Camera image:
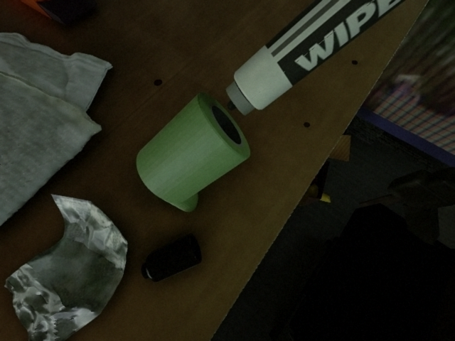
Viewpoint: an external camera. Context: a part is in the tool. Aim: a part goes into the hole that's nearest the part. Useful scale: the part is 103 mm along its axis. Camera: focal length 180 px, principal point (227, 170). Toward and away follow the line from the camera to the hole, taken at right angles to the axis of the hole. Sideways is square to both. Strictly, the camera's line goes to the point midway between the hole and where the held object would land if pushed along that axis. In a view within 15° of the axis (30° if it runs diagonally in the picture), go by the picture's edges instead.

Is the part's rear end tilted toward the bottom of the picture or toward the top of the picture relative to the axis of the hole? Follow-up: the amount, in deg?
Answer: 0°

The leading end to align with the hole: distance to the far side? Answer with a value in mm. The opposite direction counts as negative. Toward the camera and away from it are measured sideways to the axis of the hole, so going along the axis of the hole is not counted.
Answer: 1.3
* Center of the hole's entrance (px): (227, 124)
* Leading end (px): (227, 108)
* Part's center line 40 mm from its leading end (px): (322, 29)
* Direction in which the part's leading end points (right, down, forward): [-0.76, 0.50, 0.40]
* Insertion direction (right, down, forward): [-0.76, 0.52, 0.39]
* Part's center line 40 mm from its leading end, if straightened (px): (321, 29)
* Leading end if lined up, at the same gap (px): (235, 118)
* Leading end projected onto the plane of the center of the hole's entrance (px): (219, 116)
